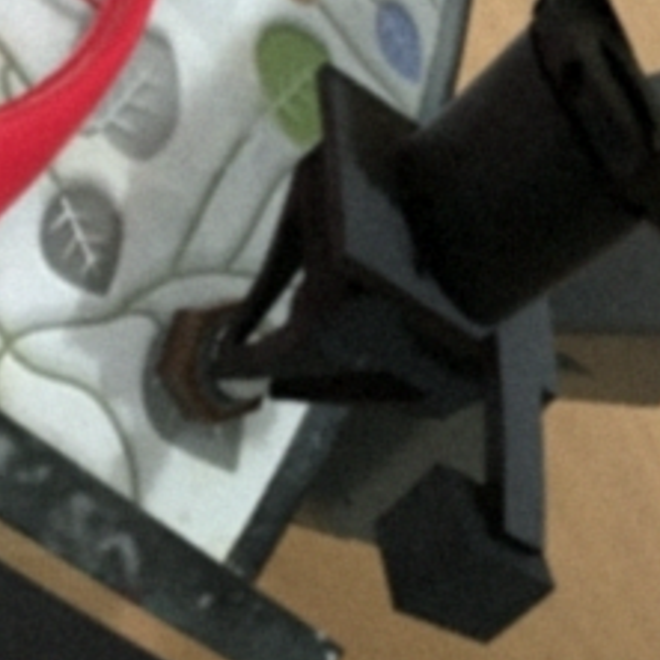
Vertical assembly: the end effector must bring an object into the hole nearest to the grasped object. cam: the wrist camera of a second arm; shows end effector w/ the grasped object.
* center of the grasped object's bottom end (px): x=245, y=355
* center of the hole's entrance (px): x=233, y=361
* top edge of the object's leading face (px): x=253, y=313
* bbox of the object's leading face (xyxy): [211, 313, 278, 396]
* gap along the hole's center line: 4 mm
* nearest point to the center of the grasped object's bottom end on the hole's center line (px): x=240, y=362
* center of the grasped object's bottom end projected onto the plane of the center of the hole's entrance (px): x=238, y=354
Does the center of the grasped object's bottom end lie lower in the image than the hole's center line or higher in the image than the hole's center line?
higher
